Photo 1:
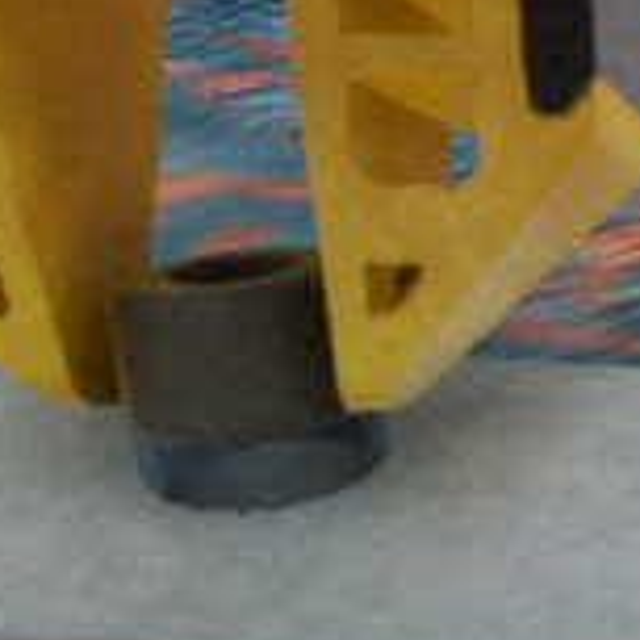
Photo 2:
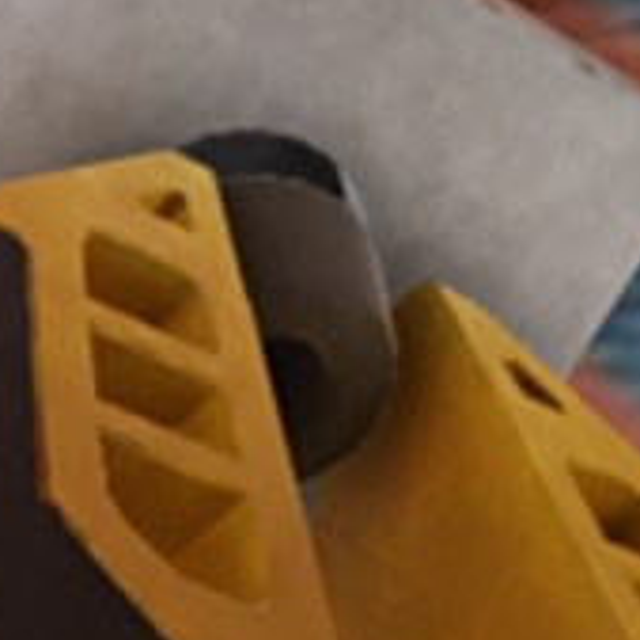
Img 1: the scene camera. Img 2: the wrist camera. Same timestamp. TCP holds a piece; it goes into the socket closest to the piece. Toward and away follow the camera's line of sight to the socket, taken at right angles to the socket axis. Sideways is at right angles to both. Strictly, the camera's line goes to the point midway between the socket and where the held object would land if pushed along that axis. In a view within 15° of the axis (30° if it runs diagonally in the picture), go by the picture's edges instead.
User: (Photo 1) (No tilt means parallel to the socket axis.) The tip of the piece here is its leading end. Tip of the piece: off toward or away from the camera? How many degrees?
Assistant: Toward, 15°
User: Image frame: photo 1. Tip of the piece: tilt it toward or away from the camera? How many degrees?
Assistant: Away, 15°
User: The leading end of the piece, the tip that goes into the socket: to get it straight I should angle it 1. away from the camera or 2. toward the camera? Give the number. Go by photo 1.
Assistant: 1
